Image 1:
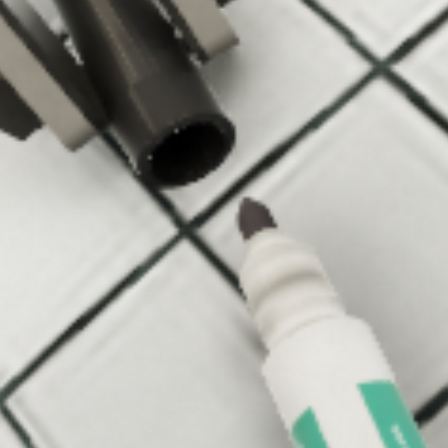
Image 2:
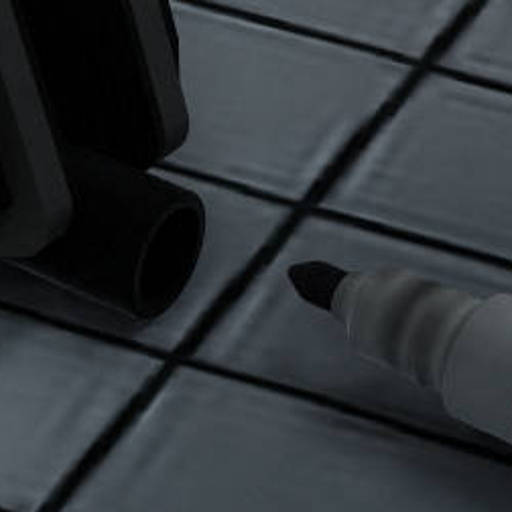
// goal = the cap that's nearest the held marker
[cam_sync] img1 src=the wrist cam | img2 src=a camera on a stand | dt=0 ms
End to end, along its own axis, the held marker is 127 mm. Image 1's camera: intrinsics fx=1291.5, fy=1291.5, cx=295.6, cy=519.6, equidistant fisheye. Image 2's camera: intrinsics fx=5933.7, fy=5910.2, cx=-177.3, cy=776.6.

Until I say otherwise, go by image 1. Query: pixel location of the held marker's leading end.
(244, 199)
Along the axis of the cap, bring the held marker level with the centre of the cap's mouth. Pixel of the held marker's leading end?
(205, 132)
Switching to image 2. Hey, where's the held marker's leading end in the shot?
(290, 270)
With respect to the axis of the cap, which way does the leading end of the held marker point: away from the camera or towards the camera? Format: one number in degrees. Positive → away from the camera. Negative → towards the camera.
4
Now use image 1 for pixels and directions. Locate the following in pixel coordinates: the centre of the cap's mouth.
(187, 152)
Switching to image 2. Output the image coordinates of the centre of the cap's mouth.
(169, 256)
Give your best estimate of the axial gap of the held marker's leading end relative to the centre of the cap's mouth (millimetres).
13.5
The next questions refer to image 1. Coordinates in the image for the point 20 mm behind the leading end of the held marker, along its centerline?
(298, 313)
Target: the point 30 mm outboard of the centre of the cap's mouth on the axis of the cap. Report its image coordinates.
(276, 309)
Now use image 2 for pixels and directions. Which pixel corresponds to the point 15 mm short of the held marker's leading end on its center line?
(398, 318)
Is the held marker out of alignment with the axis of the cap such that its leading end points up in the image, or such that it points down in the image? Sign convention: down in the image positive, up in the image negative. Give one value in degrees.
-1
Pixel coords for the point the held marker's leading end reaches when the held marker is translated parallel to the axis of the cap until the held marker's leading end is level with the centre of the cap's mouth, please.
(189, 228)
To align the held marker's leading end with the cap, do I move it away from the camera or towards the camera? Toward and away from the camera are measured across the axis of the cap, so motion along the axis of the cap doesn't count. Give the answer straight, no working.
Towards
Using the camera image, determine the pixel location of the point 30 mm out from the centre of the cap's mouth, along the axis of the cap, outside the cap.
(395, 350)
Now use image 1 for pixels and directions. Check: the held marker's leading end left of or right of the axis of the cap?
Right
